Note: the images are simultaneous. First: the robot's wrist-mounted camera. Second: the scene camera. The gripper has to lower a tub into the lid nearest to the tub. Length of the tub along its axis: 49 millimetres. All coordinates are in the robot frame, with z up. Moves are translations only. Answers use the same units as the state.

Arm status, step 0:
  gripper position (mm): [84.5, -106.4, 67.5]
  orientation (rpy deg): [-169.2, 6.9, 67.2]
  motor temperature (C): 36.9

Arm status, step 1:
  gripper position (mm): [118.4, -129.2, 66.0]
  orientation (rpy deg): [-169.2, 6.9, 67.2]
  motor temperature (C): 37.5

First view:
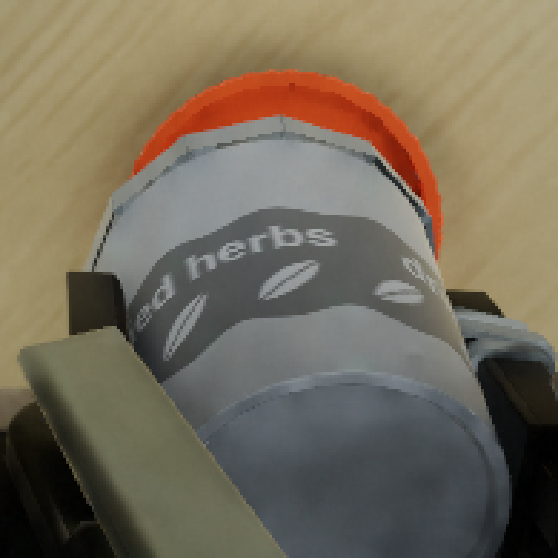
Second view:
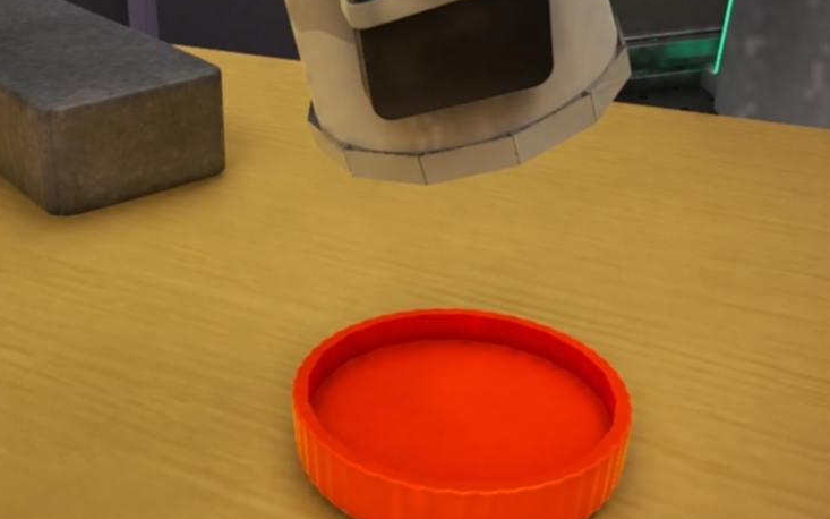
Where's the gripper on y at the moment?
-129.2 mm
